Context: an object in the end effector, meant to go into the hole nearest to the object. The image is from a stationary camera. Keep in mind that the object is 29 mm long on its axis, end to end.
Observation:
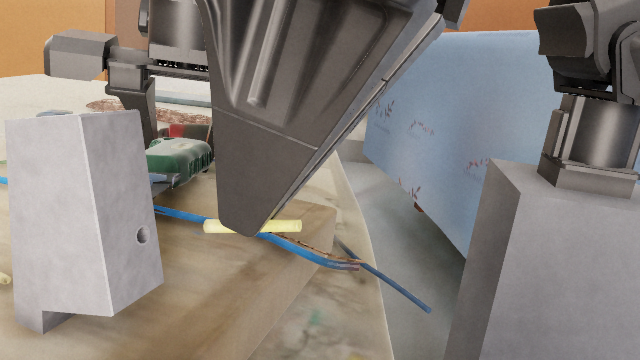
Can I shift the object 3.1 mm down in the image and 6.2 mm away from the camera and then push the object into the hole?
No. That move goes the wrong way. Shift the object 3.1 mm down in the image and 6.2 mm towards the camera. Then guide it straight in.
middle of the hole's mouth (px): (142, 235)
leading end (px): (207, 225)
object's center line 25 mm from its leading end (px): (287, 225)
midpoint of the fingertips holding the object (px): (245, 228)
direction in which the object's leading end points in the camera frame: [-0.95, 0.03, 0.31]
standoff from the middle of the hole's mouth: 17.0 mm
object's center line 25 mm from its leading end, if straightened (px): (287, 227)
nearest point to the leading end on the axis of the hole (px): (194, 236)
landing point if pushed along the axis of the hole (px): (157, 225)
